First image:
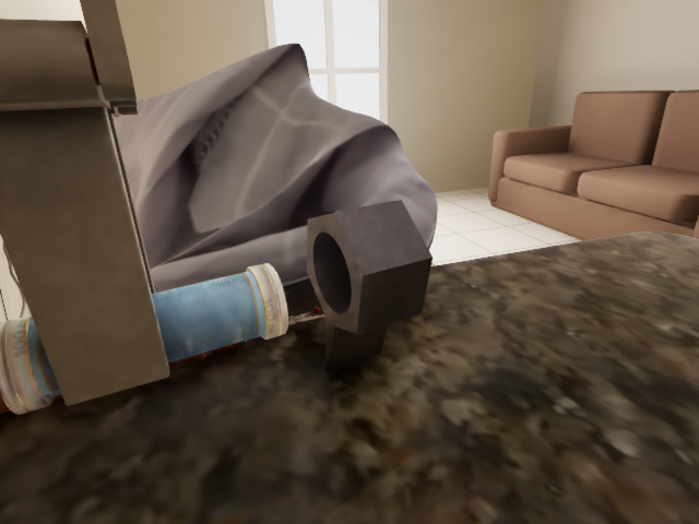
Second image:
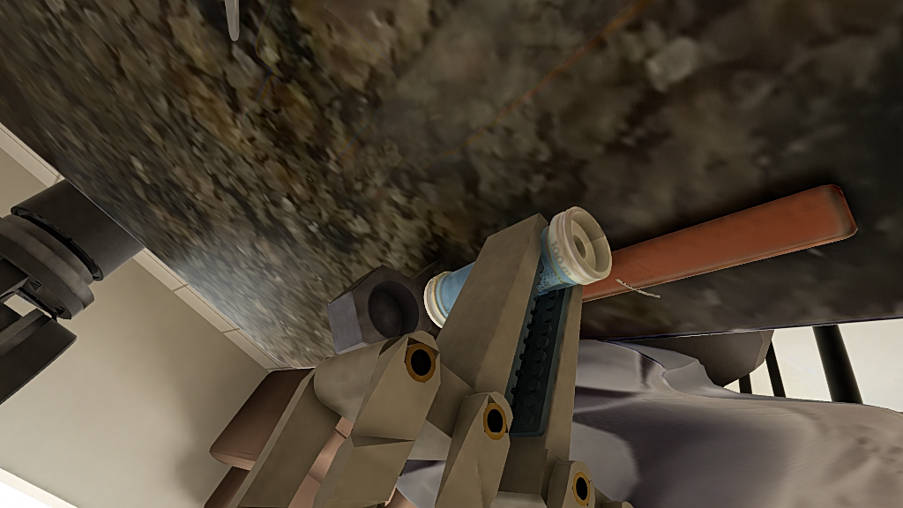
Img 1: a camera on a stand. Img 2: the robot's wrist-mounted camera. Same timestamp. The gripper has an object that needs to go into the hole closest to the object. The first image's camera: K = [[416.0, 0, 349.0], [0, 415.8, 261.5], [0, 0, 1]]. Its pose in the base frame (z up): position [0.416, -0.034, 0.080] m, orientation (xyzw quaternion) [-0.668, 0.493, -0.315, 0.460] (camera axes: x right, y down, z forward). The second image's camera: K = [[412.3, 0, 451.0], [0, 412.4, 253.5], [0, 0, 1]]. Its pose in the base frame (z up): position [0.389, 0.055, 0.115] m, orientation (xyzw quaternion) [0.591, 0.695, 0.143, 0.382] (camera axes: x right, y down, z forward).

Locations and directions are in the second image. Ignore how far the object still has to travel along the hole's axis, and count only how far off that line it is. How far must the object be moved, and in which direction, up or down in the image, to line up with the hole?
5.3 mm up

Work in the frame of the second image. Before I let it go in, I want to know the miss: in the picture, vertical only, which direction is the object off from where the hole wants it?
Down

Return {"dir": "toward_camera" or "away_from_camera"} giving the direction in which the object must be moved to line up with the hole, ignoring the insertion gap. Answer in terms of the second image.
{"dir": "toward_camera"}

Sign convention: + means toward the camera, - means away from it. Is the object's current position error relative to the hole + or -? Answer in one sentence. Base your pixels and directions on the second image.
The error is -.
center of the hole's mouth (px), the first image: (330, 273)
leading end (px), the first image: (276, 298)
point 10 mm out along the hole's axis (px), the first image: (295, 282)
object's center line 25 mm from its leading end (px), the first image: (182, 322)
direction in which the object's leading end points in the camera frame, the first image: [0.88, -0.21, 0.43]
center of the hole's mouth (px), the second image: (394, 309)
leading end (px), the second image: (445, 302)
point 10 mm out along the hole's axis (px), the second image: (409, 302)
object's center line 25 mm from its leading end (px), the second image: (494, 282)
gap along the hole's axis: 0.0118 m
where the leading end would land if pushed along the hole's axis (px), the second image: (425, 311)
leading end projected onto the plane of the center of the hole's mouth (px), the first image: (314, 288)

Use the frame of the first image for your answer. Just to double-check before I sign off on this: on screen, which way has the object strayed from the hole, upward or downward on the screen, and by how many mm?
Downward, 2.9 mm

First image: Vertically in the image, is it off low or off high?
Low

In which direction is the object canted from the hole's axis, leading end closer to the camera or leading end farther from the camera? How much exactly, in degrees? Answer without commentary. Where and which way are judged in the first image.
1 deg closer
